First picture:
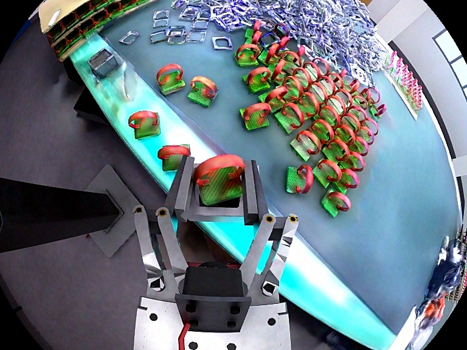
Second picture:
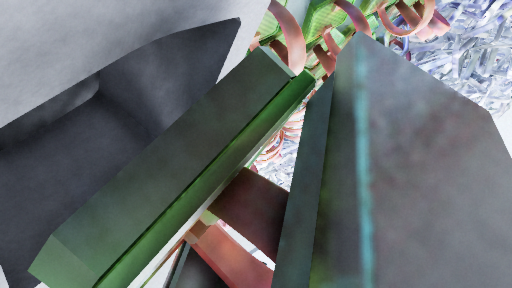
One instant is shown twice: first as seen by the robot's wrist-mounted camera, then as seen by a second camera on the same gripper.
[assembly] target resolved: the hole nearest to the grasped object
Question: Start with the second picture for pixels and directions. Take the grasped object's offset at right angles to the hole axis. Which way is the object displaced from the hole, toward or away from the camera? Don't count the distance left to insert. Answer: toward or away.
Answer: away
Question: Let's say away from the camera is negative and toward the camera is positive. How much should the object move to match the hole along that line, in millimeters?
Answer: +2.1 mm
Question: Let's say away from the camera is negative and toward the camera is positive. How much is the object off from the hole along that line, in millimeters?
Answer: -2.1 mm
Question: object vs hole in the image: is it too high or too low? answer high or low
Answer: high
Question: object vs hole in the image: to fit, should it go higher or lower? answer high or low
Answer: low
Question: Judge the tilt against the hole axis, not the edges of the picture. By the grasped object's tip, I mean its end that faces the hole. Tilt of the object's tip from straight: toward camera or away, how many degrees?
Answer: Toward, 4.1°
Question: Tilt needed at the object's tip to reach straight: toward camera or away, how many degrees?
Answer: Away, 4.1°
